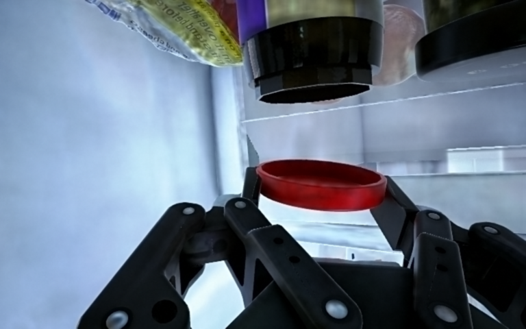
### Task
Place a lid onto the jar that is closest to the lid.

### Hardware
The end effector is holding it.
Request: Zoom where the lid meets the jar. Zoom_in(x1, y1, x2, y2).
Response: zoom_in(240, 30, 450, 240)
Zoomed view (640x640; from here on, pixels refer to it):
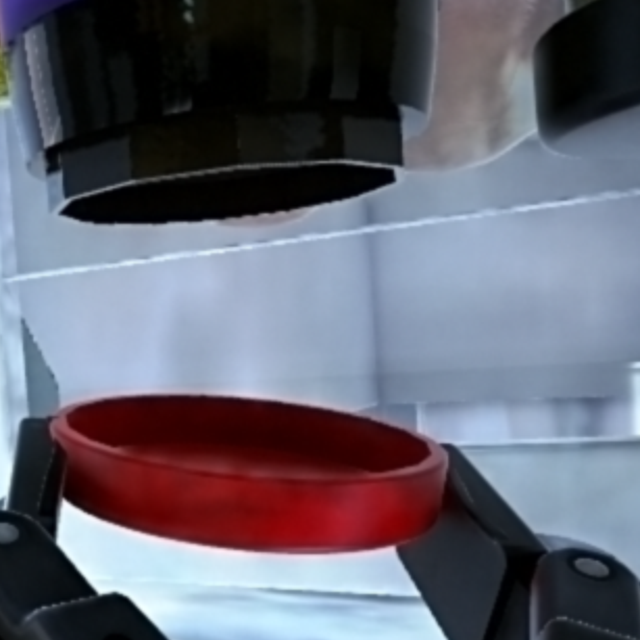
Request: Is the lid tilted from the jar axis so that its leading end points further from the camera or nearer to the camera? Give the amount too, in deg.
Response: Nearer, 6°
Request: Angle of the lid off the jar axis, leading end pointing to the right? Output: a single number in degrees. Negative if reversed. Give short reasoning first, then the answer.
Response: Leading end at [242, 428]
10 mm back along its center line: [237, 486]
If it were straight, that would be at [246, 488]
The difference has a component of 9.4 px to the left
At about 6.07 px/mm, that's 9.4 / 6.07 = 1.5 mm
Its rear end leans asin(1.5 / 10) = 9° that way, so its leading end points to the right
Answer: 9
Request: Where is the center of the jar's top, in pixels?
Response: [224, 198]
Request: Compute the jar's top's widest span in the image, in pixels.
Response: 356 px
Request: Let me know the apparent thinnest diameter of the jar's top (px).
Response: 52 px
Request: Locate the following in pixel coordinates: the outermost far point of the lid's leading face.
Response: [243, 396]
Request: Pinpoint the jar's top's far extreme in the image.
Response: [225, 219]
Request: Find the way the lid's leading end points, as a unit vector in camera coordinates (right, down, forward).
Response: [0.05, -0.98, -0.19]
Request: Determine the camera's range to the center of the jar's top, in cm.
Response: 16.2 cm
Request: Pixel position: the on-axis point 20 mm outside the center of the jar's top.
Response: [232, 320]
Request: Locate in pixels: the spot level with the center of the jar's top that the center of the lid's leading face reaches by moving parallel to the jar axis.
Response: [226, 197]
